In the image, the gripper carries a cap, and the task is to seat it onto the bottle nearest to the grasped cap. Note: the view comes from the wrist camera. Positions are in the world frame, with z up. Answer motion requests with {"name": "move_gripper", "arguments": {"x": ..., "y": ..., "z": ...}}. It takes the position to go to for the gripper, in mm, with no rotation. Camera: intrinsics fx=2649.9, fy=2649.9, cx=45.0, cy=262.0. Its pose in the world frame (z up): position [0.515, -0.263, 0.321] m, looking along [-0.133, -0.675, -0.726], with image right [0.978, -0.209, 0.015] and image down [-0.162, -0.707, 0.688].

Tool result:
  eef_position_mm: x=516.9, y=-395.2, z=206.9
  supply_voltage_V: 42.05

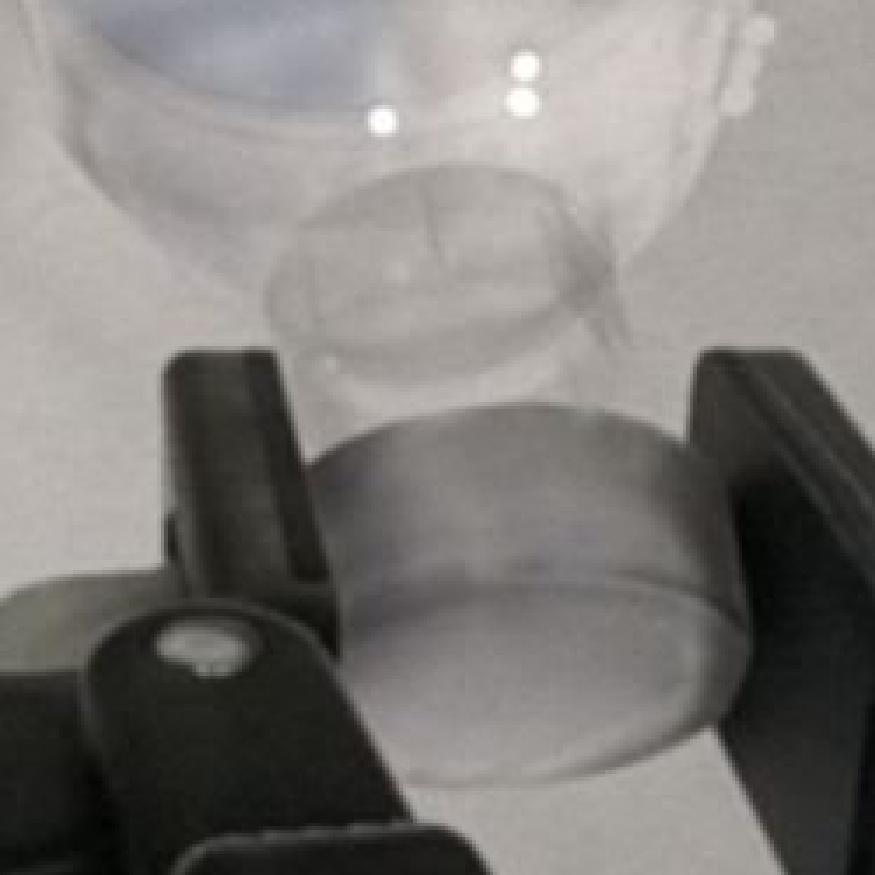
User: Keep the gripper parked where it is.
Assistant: {"name": "move_gripper", "arguments": {"x": 516.9, "y": -395.2, "z": 206.9}}

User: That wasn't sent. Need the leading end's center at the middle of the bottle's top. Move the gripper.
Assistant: {"name": "move_gripper", "arguments": {"x": 516.6, "y": -399.7, "z": 190.8}}
